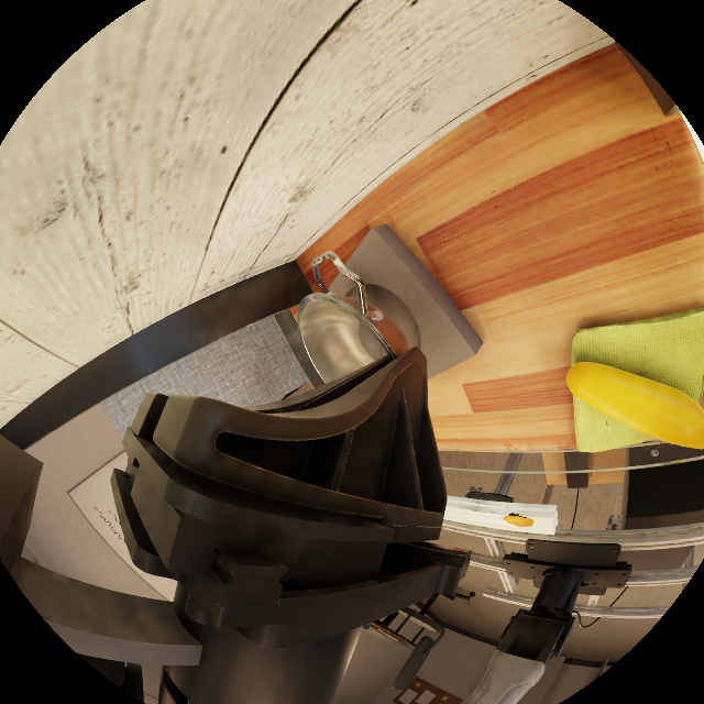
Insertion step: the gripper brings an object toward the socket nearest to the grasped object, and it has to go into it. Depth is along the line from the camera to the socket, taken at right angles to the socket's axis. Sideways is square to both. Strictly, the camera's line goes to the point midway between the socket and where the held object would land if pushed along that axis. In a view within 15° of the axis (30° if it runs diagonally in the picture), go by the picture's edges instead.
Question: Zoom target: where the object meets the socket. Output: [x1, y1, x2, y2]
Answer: [320, 160, 570, 410]
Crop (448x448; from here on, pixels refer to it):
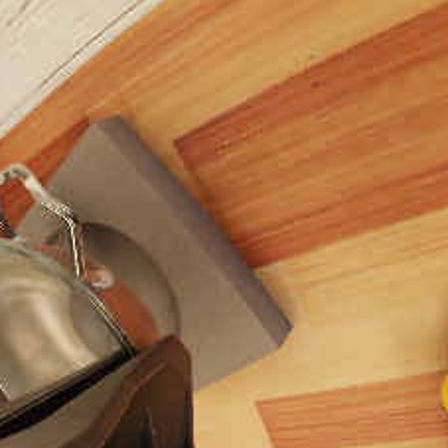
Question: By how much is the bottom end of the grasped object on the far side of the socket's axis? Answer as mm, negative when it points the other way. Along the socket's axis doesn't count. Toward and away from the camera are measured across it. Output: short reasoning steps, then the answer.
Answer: Leading end at [107, 328], socket at [101, 306]
Gap along the axis ≈ 32.5 mm
Pushed straight in, it lands at [153, 292]
Its miss has a component of 49.1 px toward the camera
Scale that way ≈ 1.71 px/mm
Offset = 49.1 / 1.71 = 28.7 mm
=> -28.7
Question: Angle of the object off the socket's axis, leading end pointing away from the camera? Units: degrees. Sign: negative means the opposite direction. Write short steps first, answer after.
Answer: If it were straight, the object would be seen about 47° from end-on
It's seen about 57° from end-on
Its back end leans 57 - 47 = 10° away from the camera, so its leading end points toward the camera
=> -10
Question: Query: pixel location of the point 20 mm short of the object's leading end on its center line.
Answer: [68, 359]
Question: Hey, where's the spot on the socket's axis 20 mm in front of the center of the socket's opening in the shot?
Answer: [74, 326]
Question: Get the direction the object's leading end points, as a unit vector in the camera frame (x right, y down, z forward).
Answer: [0.71, -0.53, 0.47]
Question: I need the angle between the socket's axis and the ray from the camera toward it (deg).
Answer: 46
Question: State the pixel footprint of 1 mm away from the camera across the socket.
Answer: 1.6
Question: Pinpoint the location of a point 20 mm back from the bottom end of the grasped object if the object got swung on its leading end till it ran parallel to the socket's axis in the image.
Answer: [72, 356]
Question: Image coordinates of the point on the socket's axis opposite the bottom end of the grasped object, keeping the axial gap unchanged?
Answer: [55, 340]
